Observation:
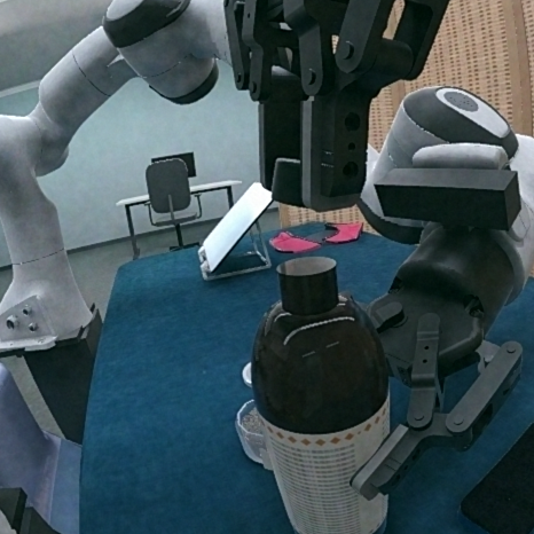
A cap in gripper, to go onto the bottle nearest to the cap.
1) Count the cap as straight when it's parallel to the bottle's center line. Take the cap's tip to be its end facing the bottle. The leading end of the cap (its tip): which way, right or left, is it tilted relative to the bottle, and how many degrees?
Left, 14.7°
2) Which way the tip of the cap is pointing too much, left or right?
It points too much to the left.
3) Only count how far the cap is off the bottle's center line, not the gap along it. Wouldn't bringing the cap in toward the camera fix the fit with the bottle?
Yes
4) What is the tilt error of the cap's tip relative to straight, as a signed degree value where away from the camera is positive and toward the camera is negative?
+1.9°
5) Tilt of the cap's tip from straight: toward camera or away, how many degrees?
Away, 1.9°
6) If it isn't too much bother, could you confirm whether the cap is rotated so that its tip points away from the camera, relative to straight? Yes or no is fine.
Yes
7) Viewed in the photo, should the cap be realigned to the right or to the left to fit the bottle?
Left
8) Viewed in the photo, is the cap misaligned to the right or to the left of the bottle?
Right
